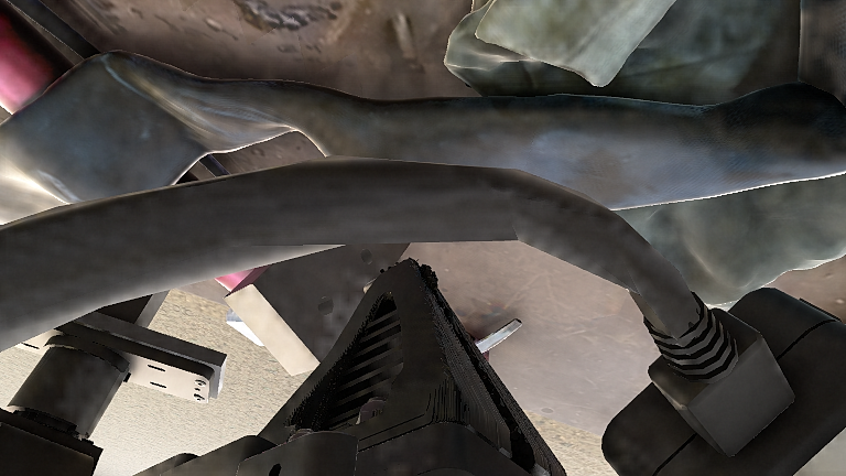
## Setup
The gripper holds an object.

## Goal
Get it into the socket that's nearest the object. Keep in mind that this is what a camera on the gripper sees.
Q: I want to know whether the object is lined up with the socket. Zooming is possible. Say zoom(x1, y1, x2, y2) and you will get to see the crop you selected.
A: zoom(290, 240, 410, 360)
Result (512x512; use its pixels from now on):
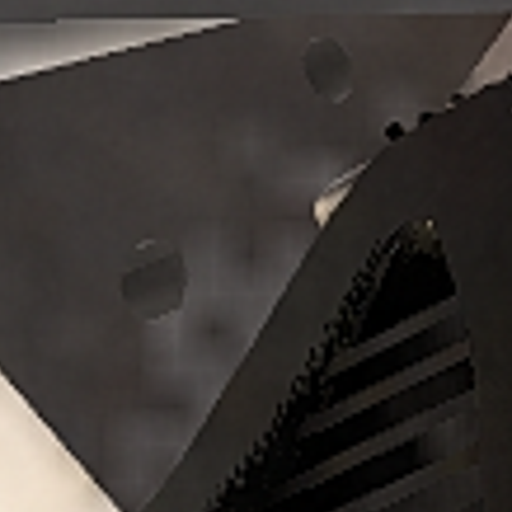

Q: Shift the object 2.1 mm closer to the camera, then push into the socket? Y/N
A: Yes. It's already straight, so go ahead.

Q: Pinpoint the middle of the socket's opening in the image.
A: [156, 281]

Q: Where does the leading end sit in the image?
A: [330, 211]

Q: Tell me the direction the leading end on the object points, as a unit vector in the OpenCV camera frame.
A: [-0.73, 0.32, 0.60]

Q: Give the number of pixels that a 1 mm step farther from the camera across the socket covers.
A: 8.8

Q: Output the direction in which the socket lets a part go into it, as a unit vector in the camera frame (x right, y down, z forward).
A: [-0.74, 0.33, 0.58]

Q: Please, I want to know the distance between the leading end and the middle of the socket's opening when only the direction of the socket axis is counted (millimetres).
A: 20.4
